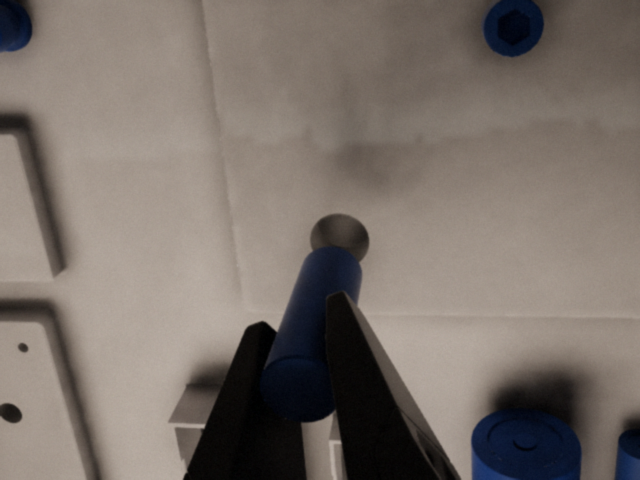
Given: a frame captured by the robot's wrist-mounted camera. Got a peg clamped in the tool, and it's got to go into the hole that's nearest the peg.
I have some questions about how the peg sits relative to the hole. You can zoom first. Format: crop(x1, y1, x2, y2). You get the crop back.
crop(210, 120, 500, 410)
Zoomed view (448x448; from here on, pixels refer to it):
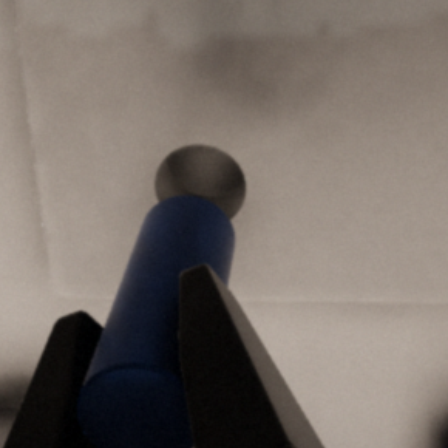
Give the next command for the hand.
It's lined up and straight, so slide it straight in.
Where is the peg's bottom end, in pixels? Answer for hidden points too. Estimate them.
(188, 237)
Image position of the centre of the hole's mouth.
(200, 187)
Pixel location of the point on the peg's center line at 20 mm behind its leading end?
(171, 298)
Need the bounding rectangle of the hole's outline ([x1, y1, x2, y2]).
[155, 145, 245, 227]
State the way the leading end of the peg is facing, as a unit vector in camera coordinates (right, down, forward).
[0.14, -0.41, 0.90]
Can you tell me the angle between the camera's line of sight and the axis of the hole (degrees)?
26°
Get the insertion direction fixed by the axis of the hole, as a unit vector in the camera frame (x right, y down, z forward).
[0.15, -0.42, 0.90]
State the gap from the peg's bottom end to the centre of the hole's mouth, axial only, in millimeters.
19.9 mm
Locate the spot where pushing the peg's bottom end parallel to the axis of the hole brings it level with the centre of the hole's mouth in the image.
(202, 187)
